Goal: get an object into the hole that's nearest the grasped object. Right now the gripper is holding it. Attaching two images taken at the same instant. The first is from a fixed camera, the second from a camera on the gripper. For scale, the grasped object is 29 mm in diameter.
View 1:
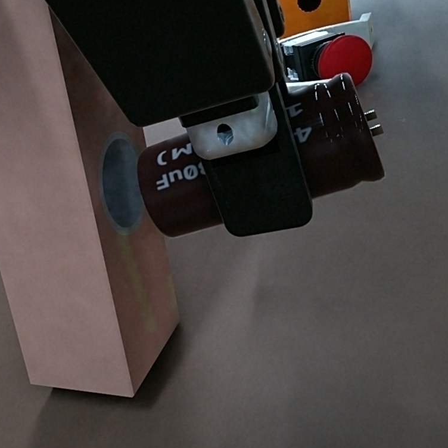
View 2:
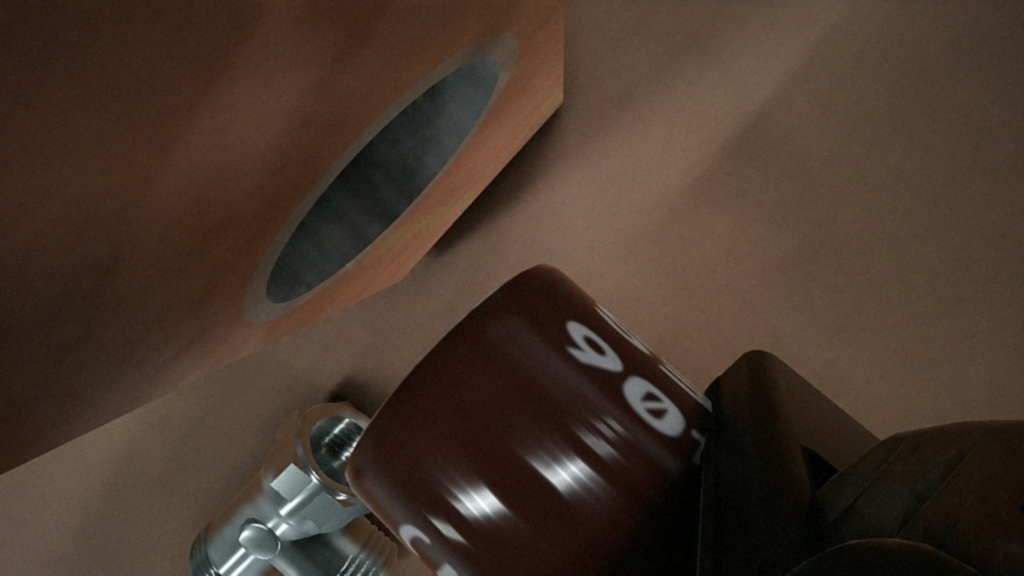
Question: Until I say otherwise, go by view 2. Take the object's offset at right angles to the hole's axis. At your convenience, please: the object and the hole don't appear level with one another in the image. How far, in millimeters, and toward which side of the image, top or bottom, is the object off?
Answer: Toward the bottom, 8.8 mm

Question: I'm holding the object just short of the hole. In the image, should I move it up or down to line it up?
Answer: up

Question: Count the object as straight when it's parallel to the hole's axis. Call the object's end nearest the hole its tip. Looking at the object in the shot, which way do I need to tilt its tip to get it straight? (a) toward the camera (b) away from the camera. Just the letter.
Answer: a

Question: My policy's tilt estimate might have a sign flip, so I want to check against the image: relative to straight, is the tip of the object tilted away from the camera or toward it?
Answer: The tip is tilted away from the camera.

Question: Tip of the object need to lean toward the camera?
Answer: Yes

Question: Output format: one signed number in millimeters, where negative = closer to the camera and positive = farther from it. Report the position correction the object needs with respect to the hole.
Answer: -4.0

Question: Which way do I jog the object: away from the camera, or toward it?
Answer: toward

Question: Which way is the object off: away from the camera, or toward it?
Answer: away
